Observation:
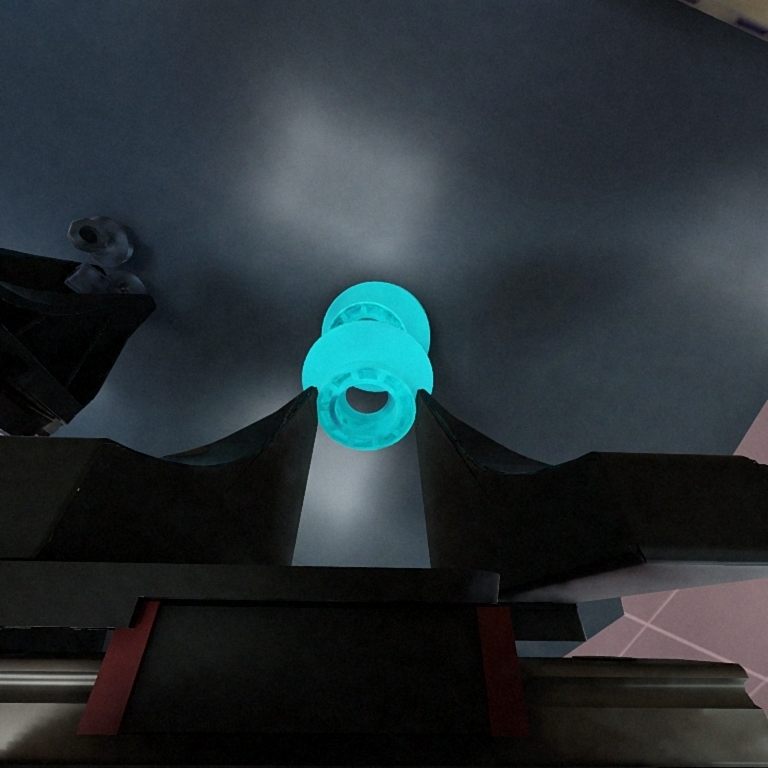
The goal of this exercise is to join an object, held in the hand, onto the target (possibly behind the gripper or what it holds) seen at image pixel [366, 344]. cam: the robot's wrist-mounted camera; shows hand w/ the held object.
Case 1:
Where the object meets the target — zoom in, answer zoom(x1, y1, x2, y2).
zoom(280, 280, 510, 510)
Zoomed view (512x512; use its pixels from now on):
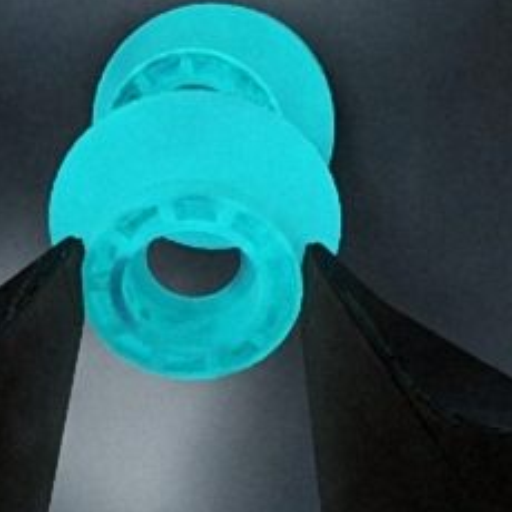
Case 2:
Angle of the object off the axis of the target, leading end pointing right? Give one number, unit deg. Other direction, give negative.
-8.3
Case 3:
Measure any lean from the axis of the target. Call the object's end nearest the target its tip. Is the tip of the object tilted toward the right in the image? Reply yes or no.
no
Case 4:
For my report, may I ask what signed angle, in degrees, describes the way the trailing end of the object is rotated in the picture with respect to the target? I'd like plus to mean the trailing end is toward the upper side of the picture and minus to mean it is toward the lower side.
-14.8°
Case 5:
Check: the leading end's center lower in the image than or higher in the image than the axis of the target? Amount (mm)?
17 mm lower
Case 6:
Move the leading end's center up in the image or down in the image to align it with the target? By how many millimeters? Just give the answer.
17 mm up
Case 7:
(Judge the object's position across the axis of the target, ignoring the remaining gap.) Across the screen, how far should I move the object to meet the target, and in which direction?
3 mm to the left
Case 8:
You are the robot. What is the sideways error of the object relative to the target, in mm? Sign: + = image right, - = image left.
+3 mm
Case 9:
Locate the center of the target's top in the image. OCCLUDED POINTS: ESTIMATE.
x=193, y=143
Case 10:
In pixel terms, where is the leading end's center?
x=195, y=228
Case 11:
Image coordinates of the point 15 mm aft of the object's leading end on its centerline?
x=193, y=263
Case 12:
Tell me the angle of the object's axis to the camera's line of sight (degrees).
28.6
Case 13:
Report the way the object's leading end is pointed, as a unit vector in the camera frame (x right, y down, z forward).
[-0.01, -0.48, 0.88]
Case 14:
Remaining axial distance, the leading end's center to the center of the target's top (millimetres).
Hard to tell when looking along the axis: roughly 2 to 21 mm. A look from the side would help.
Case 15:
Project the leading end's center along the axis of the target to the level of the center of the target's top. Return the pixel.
x=205, y=216
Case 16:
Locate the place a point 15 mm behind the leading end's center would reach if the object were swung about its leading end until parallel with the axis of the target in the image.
x=181, y=245
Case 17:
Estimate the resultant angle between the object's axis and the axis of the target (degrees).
17.0
